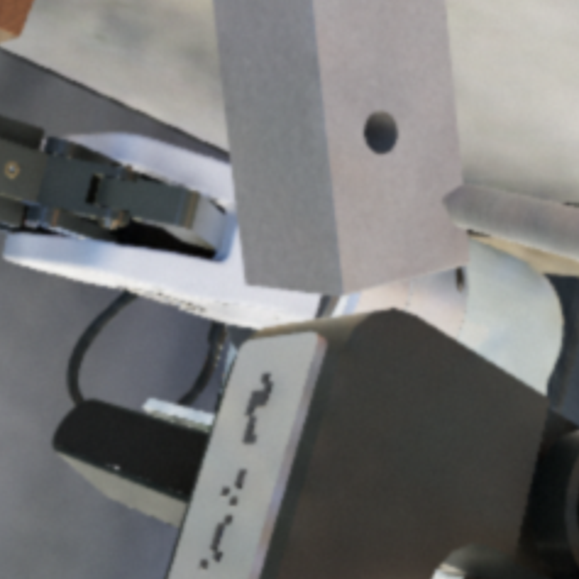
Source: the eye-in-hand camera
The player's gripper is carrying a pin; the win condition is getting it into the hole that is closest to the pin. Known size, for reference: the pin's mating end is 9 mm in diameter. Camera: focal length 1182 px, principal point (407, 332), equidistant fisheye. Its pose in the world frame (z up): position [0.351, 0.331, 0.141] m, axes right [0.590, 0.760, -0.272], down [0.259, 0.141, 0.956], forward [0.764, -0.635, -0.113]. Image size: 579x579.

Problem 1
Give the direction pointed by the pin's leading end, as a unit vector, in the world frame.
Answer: [0.37, -0.91, -0.18]
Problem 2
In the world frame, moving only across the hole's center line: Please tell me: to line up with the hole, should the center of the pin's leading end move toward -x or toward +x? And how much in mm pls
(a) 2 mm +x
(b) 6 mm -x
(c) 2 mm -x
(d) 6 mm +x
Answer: b
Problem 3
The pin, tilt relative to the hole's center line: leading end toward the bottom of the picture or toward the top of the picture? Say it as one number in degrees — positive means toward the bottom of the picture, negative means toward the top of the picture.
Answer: -5
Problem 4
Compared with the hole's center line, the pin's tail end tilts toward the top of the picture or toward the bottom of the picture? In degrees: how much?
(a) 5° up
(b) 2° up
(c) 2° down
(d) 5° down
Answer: d
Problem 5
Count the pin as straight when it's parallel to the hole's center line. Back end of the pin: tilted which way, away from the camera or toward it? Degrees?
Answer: Toward the camera, 16°
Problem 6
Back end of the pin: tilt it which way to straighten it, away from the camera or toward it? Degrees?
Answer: Away from the camera, 16°
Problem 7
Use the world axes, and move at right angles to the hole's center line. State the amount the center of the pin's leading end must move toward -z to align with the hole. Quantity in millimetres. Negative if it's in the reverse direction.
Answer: 14
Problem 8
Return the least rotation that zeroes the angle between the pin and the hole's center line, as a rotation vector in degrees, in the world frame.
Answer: [-11, -2, -13]
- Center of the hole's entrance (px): (381, 132)
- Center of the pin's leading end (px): (448, 201)
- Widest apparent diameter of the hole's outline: 44 px
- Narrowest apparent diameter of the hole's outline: 33 px
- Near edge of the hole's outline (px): (364, 132)
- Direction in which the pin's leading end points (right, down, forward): [-0.43, -0.21, 0.88]
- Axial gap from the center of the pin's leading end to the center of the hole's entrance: 22 mm
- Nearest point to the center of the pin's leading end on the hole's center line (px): (448, 130)
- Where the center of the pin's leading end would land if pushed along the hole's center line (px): (381, 199)
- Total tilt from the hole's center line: 17°
